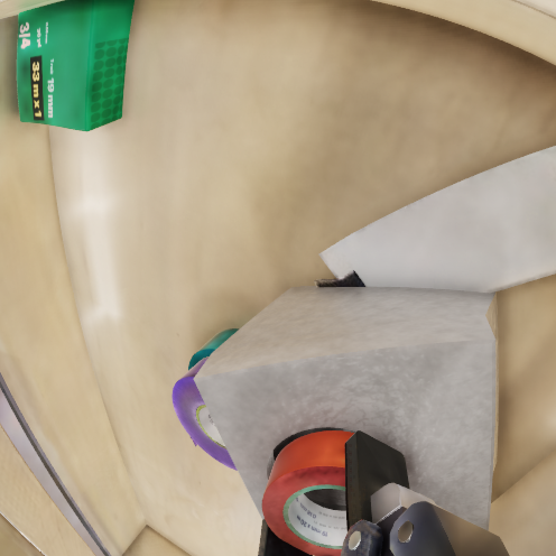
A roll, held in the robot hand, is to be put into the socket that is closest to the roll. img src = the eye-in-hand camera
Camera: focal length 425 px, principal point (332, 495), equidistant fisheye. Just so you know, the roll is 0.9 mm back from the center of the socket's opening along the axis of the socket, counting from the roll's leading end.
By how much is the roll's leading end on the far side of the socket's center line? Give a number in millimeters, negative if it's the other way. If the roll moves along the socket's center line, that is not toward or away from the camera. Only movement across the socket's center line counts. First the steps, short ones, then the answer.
Leading end at (338, 482), socket at (333, 481)
Gap along the axis ≈ 0.9 mm
Pushed straight in, it lands at (339, 481)
Its miss has a component of 1.2 px to the near side
Scale that way ≈ 1.79 px/mm
Offset = 1.2 / 1.79 = 0.7 mm
Answer: -0.7
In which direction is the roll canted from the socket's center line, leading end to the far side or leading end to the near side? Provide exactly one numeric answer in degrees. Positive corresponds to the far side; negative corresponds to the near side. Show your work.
Leading end at (338, 482)
10 mm back along its center line: (335, 501)
If it were straight, that would be at (335, 501)
The difference has a component of 0.0 px to the far side
At about 1.78 px/mm, that's 0.0 / 1.78 = 0.0 mm
Its back end leans asin(0.0 / 10) = 0° that way
Answer: 0
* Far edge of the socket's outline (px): (326, 523)
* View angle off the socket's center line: 46°
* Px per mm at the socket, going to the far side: 1.8
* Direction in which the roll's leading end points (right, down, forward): [0.12, -0.73, 0.67]
